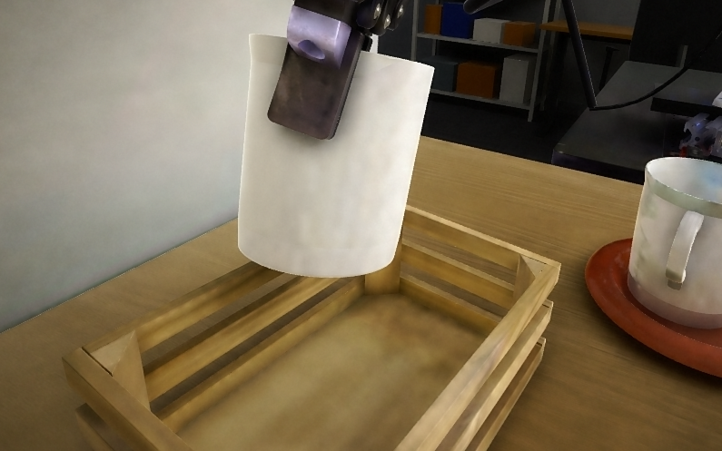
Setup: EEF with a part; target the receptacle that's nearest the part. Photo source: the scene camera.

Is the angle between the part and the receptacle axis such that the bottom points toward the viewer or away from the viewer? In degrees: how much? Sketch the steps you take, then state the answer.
If it were straight, the part would be seen about 59° from end-on
It's seen about 70° from end-on
Its top leans 70 - 59 = 11° away from the viewer, so its bottom points toward the viewer
Answer: Toward, 11 deg
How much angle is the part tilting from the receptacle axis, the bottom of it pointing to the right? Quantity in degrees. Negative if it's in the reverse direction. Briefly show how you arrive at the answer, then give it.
Bottom at x=319, y=246
30 mm back along its center line: x=328, y=178
If it were straight, that would be at x=318, y=182
The difference has a component of 9.9 px to the right
At about 2.51 px/mm, that's 9.9 / 2.51 = 3.9 mm
Its top leans asin(3.9 / 30) = 7° that way, so its bottom points to the left
Answer: -7
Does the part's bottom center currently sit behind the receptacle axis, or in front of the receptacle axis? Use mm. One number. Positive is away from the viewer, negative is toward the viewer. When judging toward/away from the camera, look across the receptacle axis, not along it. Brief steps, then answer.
Bottom at x=319, y=246, receptacle at x=362, y=300
Gap along the axis ≈ 10.9 mm
Pushed straight in, it lands at x=319, y=268
Its miss has a component of 34.5 px away from the viewer
Scale that way ≈ 1.44 px/mm
Offset = 34.5 / 1.44 = 24.0 mm
Answer: 24.0
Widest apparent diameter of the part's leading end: 157 px
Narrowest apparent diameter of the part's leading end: 54 px
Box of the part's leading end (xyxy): [237, 222, 394, 278]
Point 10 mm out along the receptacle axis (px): x=362, y=279
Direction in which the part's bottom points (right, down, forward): [-0.17, 0.98, 0.14]
